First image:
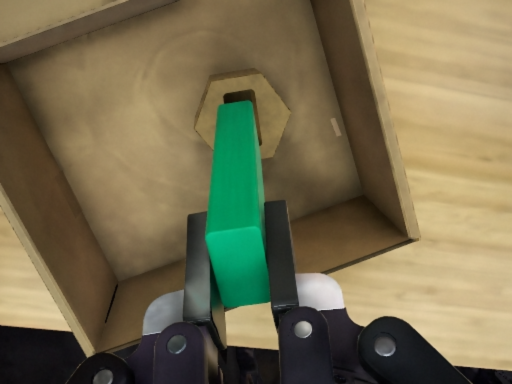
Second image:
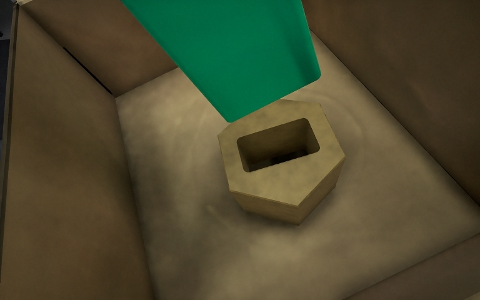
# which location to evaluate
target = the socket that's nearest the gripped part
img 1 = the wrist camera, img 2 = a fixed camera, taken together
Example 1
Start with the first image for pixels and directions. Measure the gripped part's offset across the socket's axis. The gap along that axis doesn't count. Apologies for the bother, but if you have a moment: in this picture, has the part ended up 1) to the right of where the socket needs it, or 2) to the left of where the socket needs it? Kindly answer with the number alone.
2
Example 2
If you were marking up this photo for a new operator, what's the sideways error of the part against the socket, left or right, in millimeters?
Left, 3.9 mm
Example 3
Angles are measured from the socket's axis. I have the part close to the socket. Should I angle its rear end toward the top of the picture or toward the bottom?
Top
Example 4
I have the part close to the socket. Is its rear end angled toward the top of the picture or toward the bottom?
Bottom
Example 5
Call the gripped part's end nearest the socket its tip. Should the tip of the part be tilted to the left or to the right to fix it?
The tip should be tilted to the left.
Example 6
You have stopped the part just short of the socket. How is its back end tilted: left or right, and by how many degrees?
Left, 4°
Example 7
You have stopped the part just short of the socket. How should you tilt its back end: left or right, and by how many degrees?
Right, 4°
